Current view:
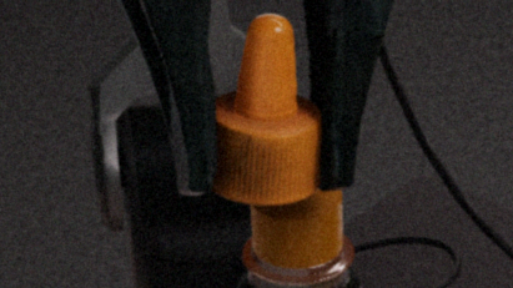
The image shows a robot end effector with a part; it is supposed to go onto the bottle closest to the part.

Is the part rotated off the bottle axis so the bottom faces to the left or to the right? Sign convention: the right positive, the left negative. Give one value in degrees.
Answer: -5
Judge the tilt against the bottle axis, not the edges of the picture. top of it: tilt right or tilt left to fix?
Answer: left
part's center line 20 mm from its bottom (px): (265, 109)
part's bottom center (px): (261, 178)
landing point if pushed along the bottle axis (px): (262, 217)
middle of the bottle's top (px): (296, 195)
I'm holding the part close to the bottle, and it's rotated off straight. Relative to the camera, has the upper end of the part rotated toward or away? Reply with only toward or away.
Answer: away
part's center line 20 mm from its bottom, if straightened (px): (258, 112)
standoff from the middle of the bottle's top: 12.4 mm
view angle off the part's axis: 63°
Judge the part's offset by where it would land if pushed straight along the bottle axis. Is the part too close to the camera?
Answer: Yes.
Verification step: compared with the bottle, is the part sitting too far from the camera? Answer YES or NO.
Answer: NO
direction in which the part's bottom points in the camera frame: [-0.06, 0.89, 0.46]
